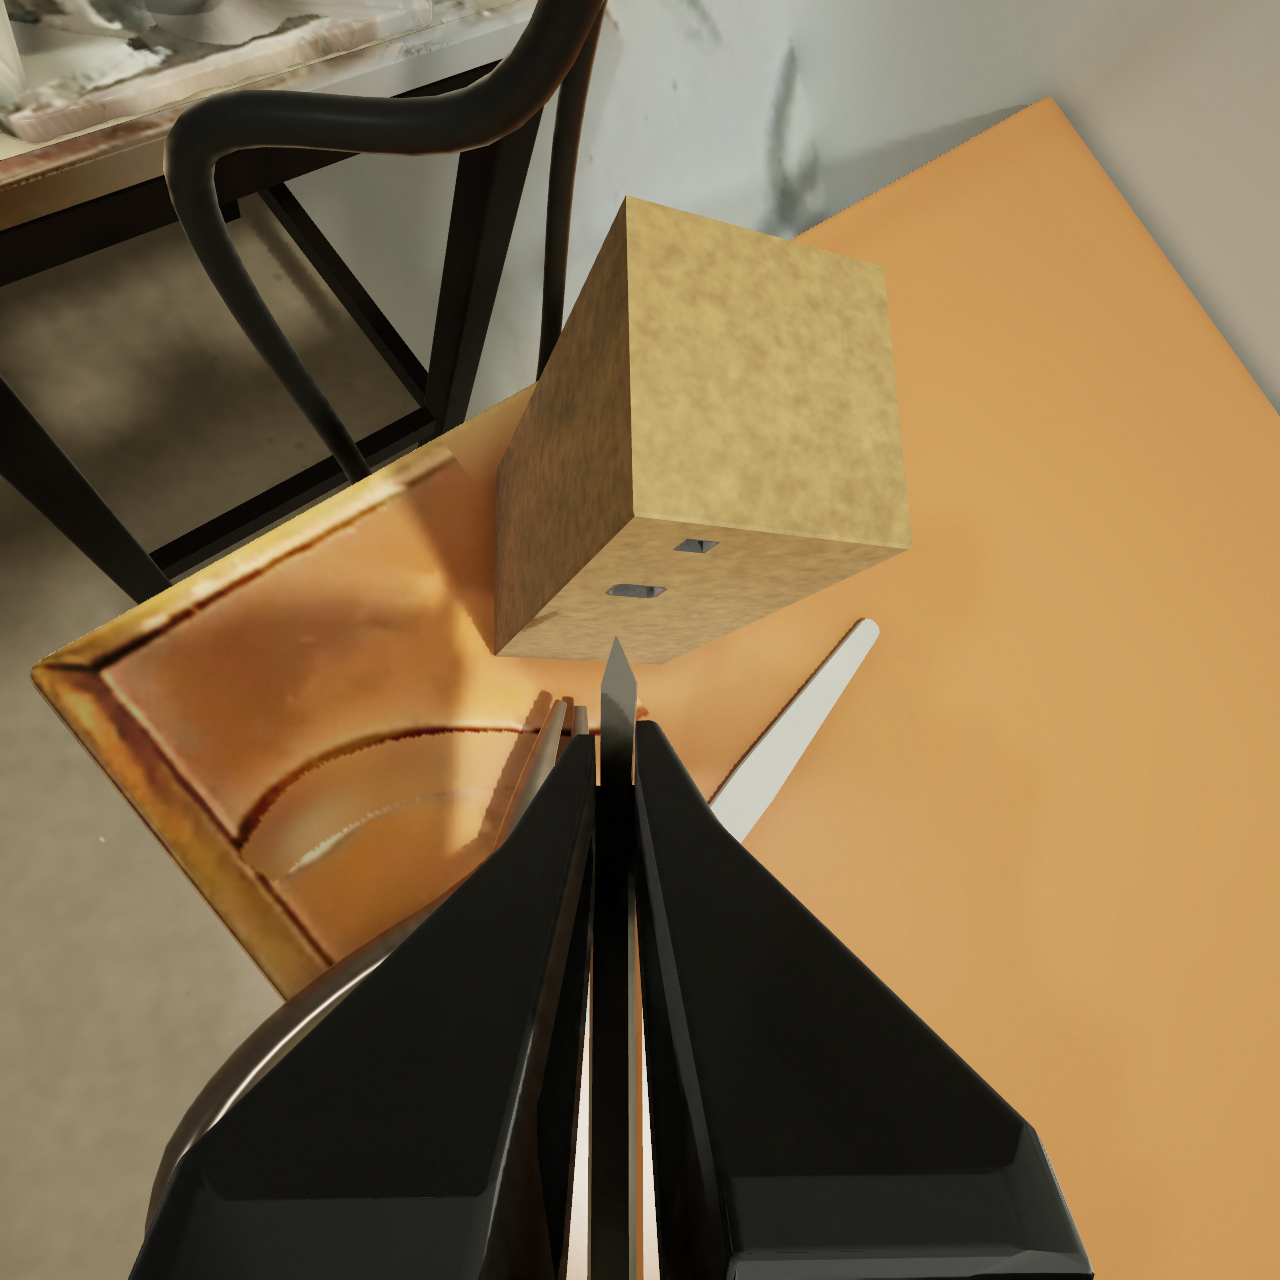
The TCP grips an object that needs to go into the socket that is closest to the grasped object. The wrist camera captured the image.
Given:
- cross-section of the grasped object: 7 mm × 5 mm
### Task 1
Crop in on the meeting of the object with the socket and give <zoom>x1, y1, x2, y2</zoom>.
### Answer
<zoom>430, 520, 800, 890</zoom>
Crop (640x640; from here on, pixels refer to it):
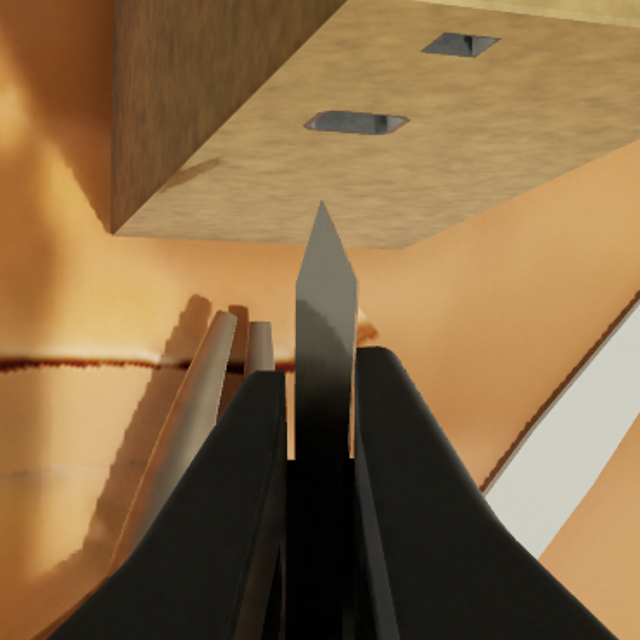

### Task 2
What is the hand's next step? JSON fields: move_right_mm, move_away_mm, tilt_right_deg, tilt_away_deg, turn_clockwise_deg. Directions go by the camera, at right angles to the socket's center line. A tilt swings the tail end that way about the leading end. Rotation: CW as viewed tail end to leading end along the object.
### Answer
{"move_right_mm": 3.3, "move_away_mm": 2.2, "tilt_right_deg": 1, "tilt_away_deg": 0, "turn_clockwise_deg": 38}

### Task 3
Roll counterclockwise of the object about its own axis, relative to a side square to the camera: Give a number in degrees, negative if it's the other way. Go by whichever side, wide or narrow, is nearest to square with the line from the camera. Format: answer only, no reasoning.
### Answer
18
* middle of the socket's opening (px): (356, 123)
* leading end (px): (323, 200)
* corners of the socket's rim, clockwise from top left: (306, 128), (327, 111), (407, 118), (383, 134)
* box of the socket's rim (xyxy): [306, 111, 407, 134]
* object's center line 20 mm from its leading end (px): (322, 415)
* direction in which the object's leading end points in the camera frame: [0.00, -0.97, 0.22]
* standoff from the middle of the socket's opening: 8.1 mm
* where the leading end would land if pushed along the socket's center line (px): (321, 117)
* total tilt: 1°
